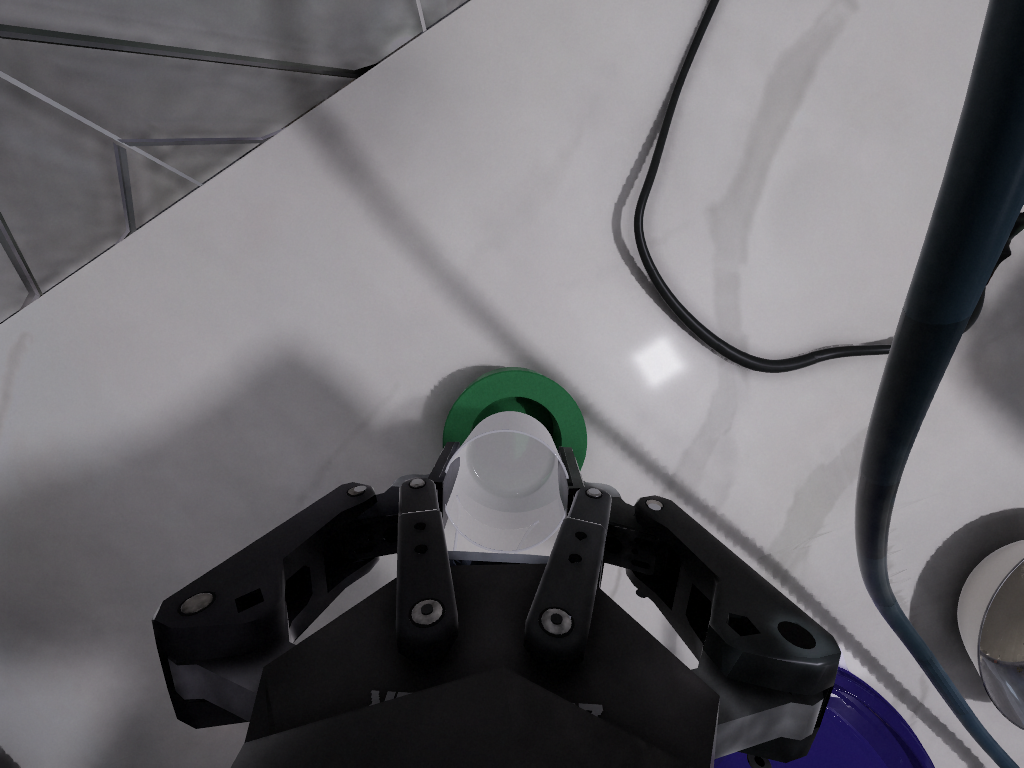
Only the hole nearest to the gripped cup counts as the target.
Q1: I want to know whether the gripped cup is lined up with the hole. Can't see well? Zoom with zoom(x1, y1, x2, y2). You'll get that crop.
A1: zoom(380, 340, 580, 540)
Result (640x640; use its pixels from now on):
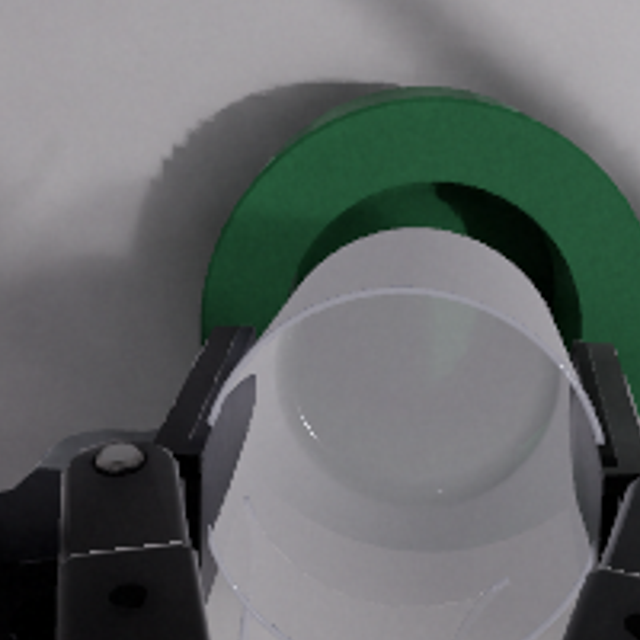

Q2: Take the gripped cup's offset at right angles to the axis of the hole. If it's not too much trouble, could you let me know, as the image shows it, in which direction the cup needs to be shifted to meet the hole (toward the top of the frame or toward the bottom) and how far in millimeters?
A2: Toward the top of the frame, 4.7 mm

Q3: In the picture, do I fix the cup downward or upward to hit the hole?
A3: Fix it upward in the picture.

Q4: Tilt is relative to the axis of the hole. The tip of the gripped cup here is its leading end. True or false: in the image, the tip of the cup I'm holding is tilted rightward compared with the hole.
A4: True

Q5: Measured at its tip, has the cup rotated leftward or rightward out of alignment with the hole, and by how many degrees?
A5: Rightward, 4.1°

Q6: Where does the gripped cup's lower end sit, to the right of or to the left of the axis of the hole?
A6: left

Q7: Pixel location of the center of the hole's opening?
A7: [433, 329]

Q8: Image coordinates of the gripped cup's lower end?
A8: [417, 364]

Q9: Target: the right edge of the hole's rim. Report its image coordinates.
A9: [581, 328]

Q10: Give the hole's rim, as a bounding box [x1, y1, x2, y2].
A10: [283, 181, 581, 474]

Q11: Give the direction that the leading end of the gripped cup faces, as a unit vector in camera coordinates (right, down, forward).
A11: [0.03, -0.12, 0.99]

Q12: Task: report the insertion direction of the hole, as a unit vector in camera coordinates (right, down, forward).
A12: [-0.04, -0.09, 1.00]

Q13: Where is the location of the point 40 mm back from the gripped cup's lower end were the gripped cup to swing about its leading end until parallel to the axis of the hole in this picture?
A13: [429, 453]

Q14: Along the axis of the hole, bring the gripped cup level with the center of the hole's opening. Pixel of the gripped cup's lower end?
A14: [417, 359]
